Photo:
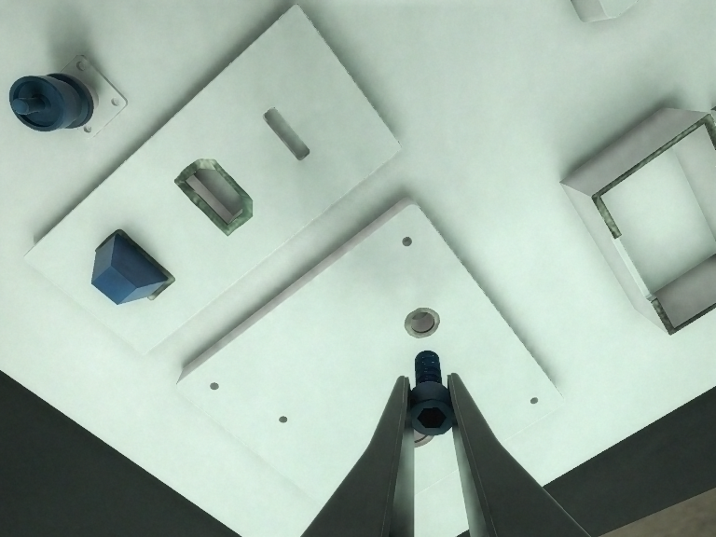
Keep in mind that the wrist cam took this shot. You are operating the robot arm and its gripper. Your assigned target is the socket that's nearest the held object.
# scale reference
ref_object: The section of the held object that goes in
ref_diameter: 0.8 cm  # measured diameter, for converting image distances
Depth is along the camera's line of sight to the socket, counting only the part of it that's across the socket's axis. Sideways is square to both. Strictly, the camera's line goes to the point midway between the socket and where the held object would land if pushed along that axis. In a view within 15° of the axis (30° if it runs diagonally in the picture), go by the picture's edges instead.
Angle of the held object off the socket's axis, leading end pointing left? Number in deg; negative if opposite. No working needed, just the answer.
-9
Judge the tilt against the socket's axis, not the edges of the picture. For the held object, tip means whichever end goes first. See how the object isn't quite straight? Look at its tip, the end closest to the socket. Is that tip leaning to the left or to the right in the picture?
Right
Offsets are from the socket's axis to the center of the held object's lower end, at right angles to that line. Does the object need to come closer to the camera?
Yes.
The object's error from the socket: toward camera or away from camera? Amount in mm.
Away from camera, 1.1 mm.
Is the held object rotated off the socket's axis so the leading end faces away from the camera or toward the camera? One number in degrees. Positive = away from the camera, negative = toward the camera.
6
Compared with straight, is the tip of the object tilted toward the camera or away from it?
The tip is tilted 6° away from the camera.
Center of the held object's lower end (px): [427, 360]
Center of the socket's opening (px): [422, 322]
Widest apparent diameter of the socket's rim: 24 px
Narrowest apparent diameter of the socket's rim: 21 px
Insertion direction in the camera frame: [-0.08, -0.40, 0.91]
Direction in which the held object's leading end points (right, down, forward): [0.10, -0.37, 0.93]
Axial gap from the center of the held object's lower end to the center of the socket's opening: 20.1 mm
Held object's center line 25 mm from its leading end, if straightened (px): [446, 412]
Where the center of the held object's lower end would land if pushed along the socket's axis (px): [415, 328]
